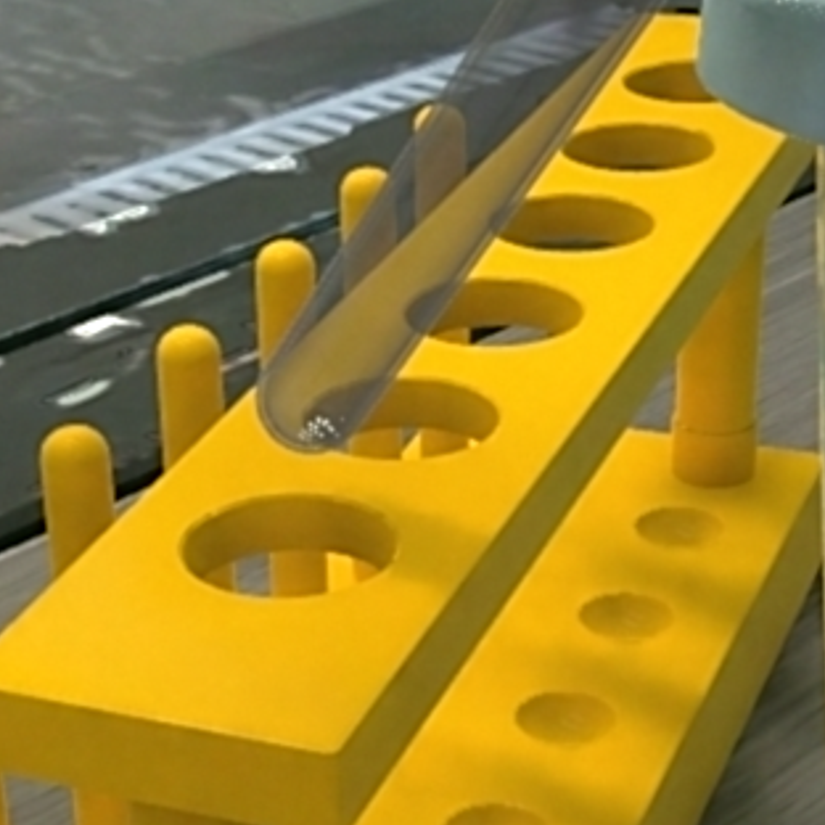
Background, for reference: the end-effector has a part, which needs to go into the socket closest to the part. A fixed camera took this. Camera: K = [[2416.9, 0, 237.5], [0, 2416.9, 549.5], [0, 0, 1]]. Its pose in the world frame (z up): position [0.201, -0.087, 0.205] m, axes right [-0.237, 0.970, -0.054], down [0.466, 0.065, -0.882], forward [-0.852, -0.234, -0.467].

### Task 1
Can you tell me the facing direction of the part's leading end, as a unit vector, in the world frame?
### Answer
[-0.19, -0.53, -0.83]

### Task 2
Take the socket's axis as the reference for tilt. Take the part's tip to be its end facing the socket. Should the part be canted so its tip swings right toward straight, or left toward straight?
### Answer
Right

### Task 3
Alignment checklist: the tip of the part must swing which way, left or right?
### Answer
right

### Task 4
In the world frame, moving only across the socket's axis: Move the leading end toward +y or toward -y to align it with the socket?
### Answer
+y

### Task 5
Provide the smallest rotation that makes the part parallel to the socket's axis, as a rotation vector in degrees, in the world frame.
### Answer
[32, -12, 0]

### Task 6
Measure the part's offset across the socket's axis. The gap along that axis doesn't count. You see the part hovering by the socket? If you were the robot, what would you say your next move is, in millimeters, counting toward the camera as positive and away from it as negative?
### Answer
+10.3 mm

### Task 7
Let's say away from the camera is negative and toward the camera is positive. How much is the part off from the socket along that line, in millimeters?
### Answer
-10.3 mm

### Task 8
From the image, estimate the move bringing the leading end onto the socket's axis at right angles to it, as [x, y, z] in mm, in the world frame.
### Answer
[10.1, 2.2, 0.0]

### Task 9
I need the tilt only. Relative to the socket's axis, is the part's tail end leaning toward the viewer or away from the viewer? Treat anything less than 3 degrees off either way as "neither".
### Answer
Toward

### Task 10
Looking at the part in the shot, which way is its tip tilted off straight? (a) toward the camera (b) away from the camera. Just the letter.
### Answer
b

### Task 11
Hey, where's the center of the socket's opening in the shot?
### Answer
[289, 543]

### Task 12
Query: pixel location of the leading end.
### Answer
[287, 433]

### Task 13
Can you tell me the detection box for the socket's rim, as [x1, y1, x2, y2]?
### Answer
[181, 495, 397, 596]

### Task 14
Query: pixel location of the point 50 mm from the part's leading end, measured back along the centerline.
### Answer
[531, 74]

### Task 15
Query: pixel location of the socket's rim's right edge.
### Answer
[397, 538]

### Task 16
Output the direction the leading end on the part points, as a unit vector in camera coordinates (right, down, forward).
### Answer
[-0.42, 0.61, 0.68]

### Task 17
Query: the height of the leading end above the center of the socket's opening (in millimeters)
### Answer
7.3 mm

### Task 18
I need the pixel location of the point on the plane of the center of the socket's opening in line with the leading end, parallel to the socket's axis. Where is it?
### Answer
[290, 497]
